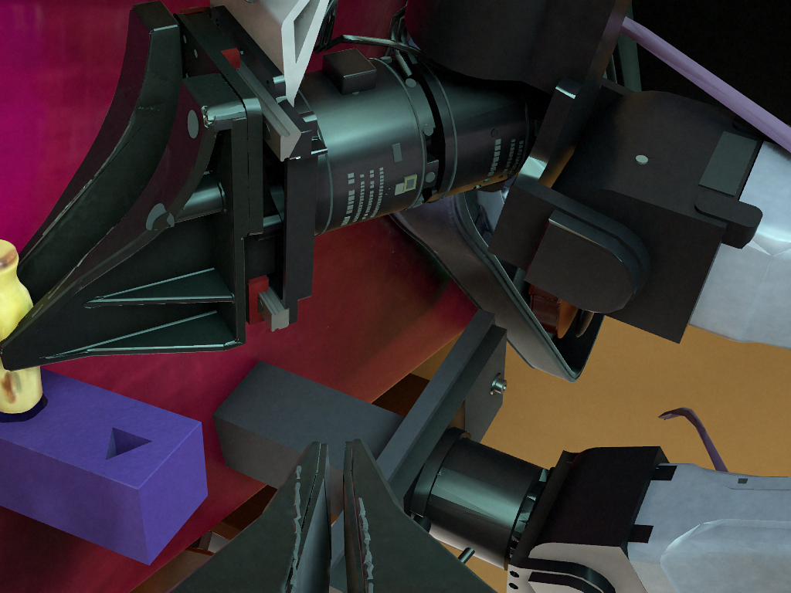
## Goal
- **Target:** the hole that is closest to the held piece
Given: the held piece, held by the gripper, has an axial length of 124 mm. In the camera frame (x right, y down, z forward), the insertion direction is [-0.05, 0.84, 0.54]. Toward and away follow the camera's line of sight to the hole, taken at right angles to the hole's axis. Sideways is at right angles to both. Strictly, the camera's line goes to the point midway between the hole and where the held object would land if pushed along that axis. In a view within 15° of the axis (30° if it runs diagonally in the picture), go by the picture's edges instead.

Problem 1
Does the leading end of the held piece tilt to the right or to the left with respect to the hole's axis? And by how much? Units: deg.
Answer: 2 degrees left

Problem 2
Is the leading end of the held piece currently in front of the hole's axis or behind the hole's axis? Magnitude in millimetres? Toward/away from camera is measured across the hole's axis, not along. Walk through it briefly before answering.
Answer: Leading end at (17, 398), hole at (17, 404)
Gap along the axis ≈ 6.7 mm
Pushed straight in, it lands at (20, 412)
Its miss has a component of 7.9 px toward the viewer
Scale that way ≈ 1.66 px/mm
Offset = 7.9 / 1.66 = 4.8 mm
Answer: 4.8 mm in front

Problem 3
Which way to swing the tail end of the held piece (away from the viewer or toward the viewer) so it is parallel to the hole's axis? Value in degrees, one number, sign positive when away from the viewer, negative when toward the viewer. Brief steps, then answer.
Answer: If it were straight, the held piece would be seen about 53° from end-on
It's seen about 45° from end-on
Its tail end leans 53 - 45 = 8° toward the viewer, so its leading end points away from the viewer
Answer: 8

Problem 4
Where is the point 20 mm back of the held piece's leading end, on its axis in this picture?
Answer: (9, 358)

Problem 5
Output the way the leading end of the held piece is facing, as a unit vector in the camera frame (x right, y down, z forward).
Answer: [-0.14, 0.77, 0.63]

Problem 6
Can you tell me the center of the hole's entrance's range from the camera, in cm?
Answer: 36.4 cm
